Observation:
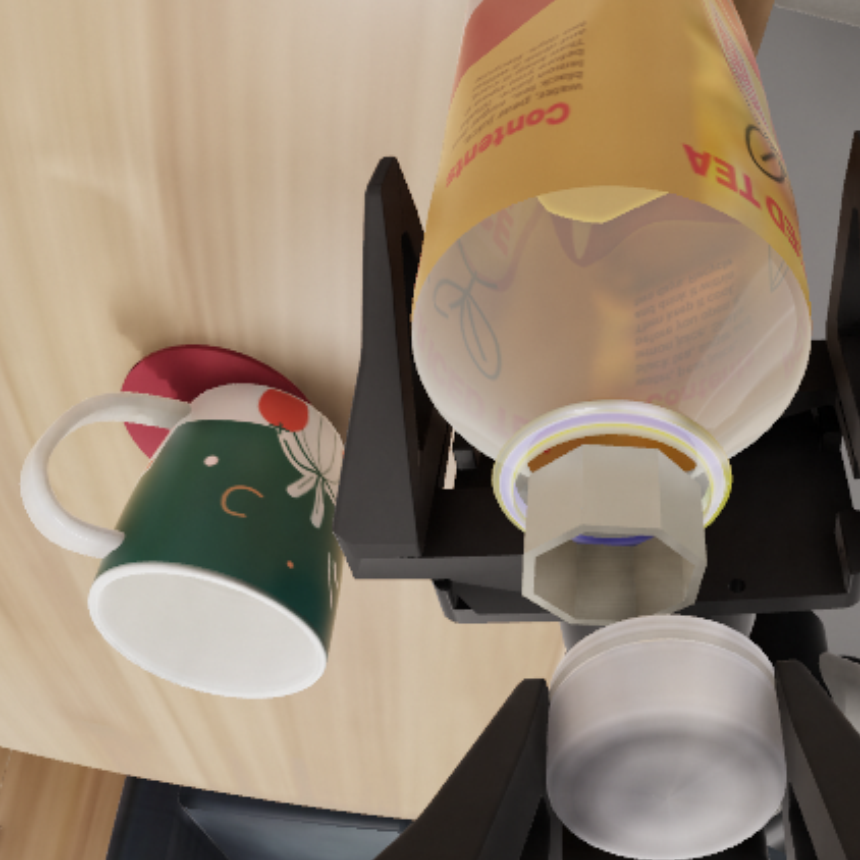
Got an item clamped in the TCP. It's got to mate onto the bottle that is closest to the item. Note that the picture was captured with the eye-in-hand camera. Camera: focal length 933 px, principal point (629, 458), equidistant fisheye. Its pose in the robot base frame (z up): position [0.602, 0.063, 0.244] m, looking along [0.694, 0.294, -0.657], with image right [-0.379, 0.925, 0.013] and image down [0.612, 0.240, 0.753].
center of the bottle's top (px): (612, 580)
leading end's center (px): (663, 701)
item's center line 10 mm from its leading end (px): (665, 759)
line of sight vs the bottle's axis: 56 degrees
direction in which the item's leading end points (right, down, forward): [0.00, -0.51, 0.86]
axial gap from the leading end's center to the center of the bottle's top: 10.9 mm
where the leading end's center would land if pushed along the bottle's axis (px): (661, 629)
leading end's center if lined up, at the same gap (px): (612, 656)

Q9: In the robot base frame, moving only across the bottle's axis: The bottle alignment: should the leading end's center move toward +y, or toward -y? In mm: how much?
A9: 10.6 mm -y

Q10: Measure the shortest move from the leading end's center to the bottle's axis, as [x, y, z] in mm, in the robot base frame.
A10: [-9.0, -10.6, 0.0]

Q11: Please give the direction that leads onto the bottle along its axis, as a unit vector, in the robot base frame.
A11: [0.00, 0.00, -1.00]

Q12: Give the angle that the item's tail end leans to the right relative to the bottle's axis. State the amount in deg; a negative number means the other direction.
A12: -1

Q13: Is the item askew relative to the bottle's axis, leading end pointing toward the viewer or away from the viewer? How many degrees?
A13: 18 degrees away

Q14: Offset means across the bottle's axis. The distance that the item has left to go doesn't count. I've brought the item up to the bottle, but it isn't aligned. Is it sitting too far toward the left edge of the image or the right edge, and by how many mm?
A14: The right edge, 6.2 mm

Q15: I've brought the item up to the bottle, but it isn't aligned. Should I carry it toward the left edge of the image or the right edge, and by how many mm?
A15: The left edge, 6.2 mm

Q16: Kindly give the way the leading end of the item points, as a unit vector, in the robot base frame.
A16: [0.29, 0.13, -0.95]

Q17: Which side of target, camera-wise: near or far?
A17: Far.
